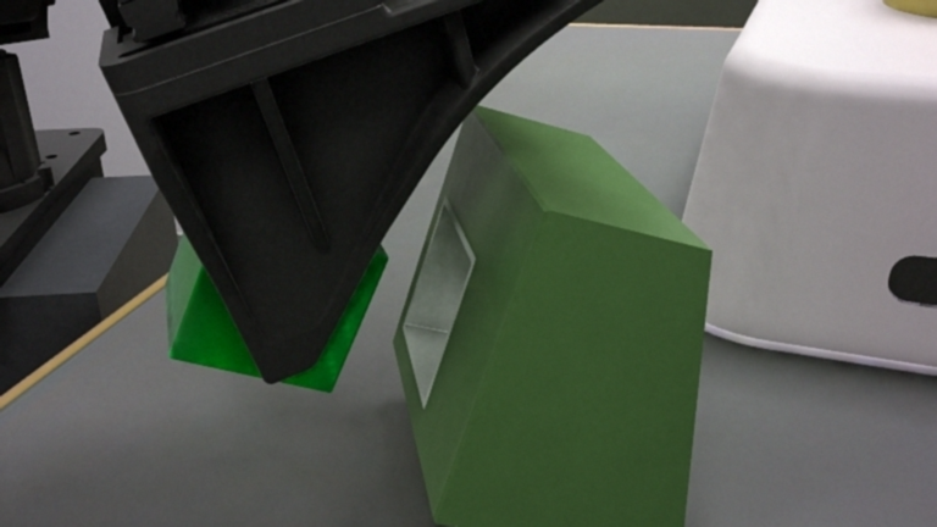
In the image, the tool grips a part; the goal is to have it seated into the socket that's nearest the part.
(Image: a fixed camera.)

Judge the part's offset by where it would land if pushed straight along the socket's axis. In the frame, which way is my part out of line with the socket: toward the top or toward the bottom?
bottom
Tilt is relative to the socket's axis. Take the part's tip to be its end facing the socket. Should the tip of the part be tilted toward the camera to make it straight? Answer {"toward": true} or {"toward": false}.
{"toward": true}
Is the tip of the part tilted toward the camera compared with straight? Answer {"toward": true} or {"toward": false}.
{"toward": false}
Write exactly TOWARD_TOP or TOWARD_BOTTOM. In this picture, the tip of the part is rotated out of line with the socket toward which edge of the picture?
TOWARD_BOTTOM
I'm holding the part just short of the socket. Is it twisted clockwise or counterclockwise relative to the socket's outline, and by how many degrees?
Counterclockwise, 2.0 degrees.
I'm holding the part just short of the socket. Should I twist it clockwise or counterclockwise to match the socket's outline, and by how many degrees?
Clockwise, 2.0 degrees.
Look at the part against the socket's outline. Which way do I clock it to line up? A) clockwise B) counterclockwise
A
